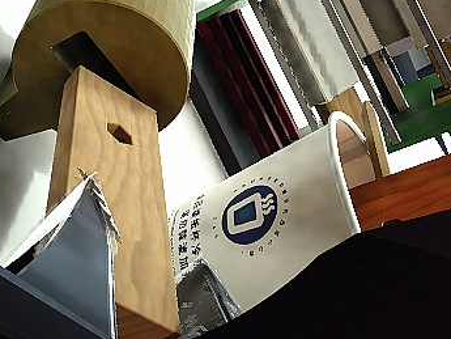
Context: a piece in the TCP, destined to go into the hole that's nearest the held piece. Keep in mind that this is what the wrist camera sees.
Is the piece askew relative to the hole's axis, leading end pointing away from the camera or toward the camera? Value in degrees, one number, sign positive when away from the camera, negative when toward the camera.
12
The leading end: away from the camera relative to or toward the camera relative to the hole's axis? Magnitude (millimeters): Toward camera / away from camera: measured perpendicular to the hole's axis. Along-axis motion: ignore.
Away, 4 mm
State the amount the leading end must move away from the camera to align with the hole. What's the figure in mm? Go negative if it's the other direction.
-4
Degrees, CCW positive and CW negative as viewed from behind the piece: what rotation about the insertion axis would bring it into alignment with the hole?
-20°
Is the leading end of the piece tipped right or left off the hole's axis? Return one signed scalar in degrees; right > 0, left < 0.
-6
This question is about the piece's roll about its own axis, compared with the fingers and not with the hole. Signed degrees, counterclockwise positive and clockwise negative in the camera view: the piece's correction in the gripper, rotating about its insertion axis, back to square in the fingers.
-7°
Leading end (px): (110, 98)
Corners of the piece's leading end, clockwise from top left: (79, 63), (157, 110), (140, 131), (63, 85)
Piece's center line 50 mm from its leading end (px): (109, 210)
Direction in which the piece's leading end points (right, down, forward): [-0.06, -0.41, 0.91]
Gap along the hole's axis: 1 mm
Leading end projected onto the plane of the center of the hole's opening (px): (111, 95)
